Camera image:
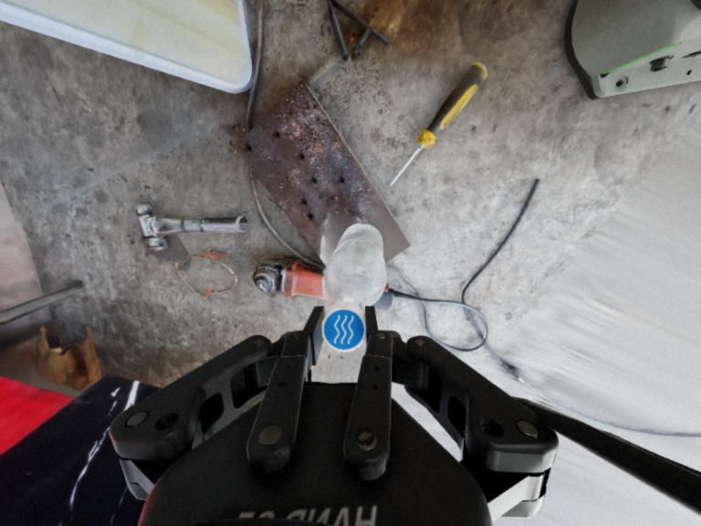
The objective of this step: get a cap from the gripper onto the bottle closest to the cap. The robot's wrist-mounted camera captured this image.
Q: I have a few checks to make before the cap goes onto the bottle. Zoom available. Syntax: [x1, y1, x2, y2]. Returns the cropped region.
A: [310, 260, 430, 380]
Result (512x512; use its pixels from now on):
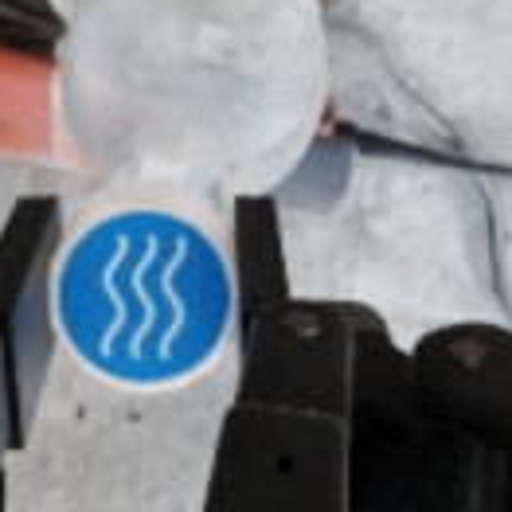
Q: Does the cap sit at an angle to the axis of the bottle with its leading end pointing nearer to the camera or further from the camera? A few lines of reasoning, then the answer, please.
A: If it were straight, the cap would be seen about 37° from end-on
It's seen about 16° from end-on
Its back end leans 37 - 16 = 21° nearer to the camera, so its leading end points further from the camera
Answer: Further
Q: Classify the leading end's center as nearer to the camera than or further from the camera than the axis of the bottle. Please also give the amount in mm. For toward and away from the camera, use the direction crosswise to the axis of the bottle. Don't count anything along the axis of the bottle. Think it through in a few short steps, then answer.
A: Leading end at x=148, y=271, bottle at x=170, y=196
Gap along the axis ≈ 38.3 mm
Pushed straight on, it lands at x=172, y=158
Its miss has a component of 37.9 px nearer to the camera
Scale that way ≈ 4.19 px/mm
Offset = 37.9 / 4.19 = 9.0 mm
Answer: Nearer, 9.0 mm
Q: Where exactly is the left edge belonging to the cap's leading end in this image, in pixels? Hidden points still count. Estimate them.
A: x=56, y=251
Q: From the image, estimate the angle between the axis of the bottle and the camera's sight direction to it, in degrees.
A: 32°
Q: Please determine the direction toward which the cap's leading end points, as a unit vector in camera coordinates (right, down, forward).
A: [0.04, -0.01, 1.00]
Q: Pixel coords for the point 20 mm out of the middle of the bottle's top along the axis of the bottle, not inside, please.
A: x=159, y=253
